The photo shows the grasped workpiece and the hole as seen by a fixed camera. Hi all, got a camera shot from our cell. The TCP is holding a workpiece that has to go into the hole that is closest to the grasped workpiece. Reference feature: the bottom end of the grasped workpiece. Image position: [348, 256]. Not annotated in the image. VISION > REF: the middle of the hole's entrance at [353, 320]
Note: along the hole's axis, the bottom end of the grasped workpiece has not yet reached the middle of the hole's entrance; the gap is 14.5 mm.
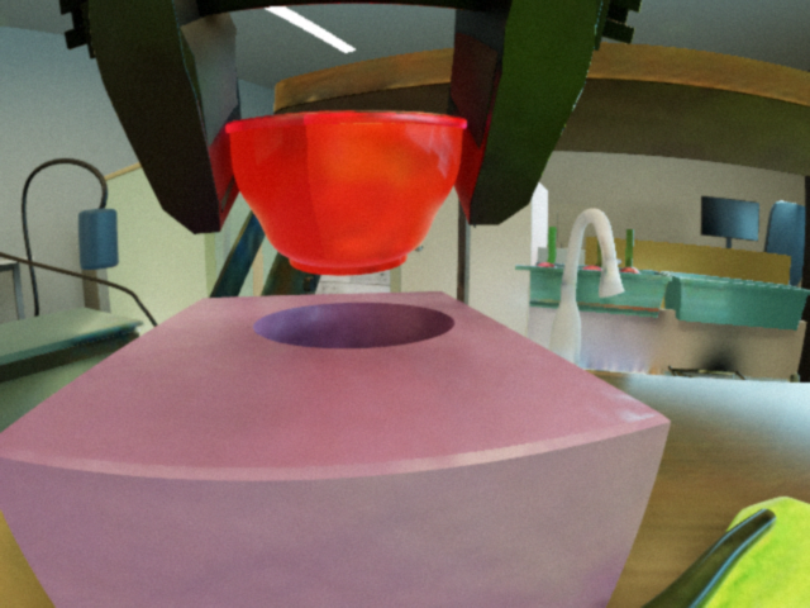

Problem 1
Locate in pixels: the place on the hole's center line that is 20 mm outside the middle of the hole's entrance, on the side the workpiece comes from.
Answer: [352, 230]
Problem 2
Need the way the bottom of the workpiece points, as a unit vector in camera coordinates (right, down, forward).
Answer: [-0.02, 0.92, 0.39]
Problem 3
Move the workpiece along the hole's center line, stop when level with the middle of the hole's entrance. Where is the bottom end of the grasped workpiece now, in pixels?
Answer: [349, 323]
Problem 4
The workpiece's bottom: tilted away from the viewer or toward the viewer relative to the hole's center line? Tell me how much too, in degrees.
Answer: 12.8 degrees away
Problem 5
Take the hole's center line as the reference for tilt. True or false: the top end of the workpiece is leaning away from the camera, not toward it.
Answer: False
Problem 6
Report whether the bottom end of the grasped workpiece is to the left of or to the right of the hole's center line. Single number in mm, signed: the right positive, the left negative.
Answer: -1
